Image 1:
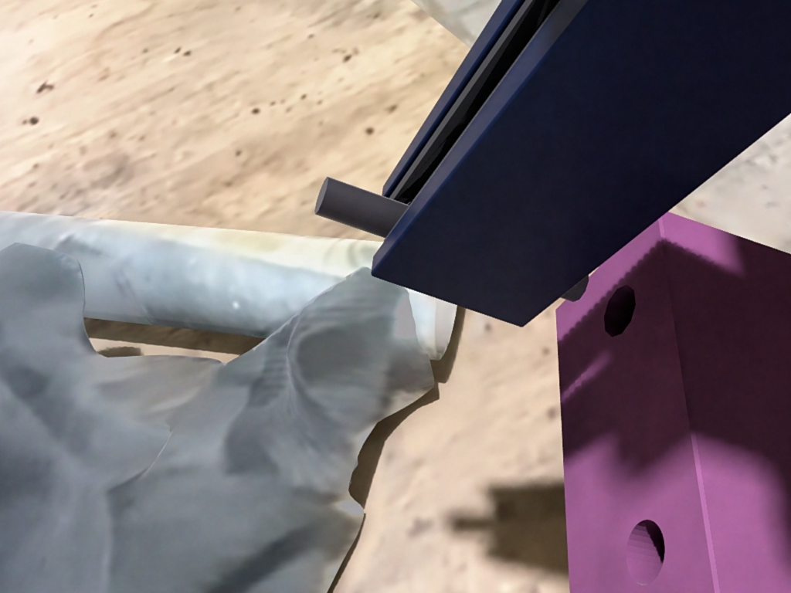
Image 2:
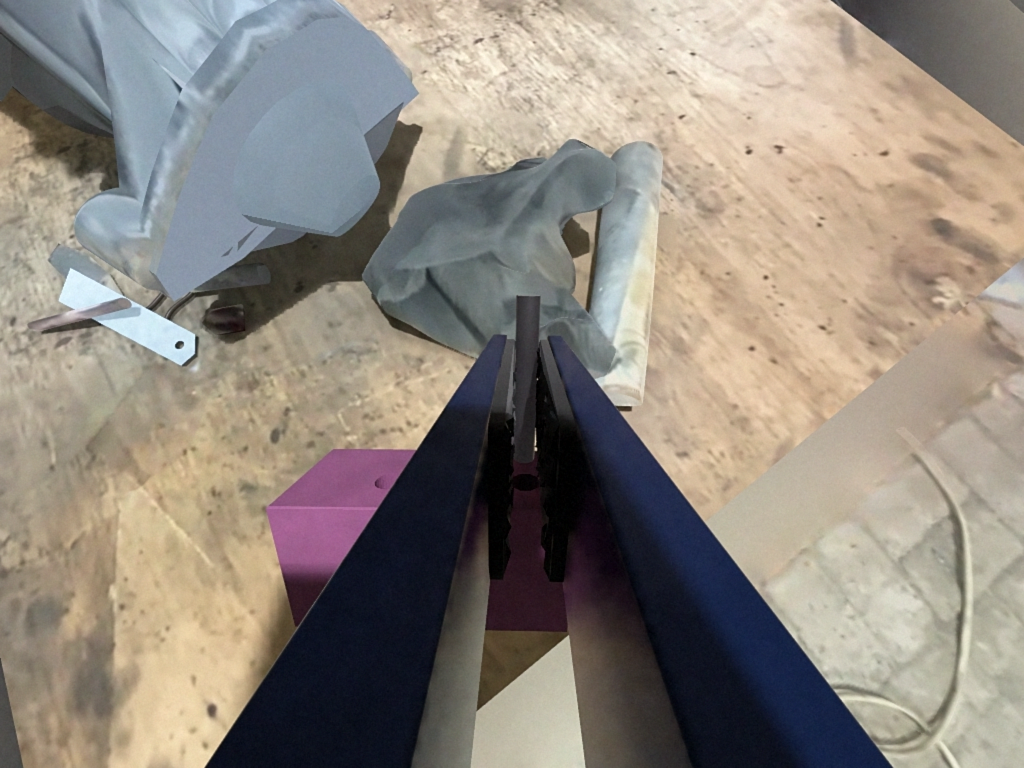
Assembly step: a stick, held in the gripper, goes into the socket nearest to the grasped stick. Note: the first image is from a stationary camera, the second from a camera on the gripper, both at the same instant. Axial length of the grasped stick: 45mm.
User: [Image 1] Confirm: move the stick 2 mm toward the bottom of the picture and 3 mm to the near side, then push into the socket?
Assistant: Not yet. That move goes the wrong way. Shift the stick 2 mm toward the bottom of the picture and 3 mm to the far side. Then guide it straight in.
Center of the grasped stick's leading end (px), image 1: (578, 284)
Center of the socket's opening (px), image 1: (619, 310)
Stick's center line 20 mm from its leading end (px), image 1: (470, 247)
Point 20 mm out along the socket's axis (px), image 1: (515, 279)
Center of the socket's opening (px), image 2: (525, 482)
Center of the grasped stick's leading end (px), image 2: (523, 457)
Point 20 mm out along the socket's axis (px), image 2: (525, 421)
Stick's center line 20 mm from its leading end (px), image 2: (525, 391)
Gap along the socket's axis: 11 mm
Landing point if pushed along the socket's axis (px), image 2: (523, 489)
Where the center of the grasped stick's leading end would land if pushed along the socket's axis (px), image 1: (633, 301)
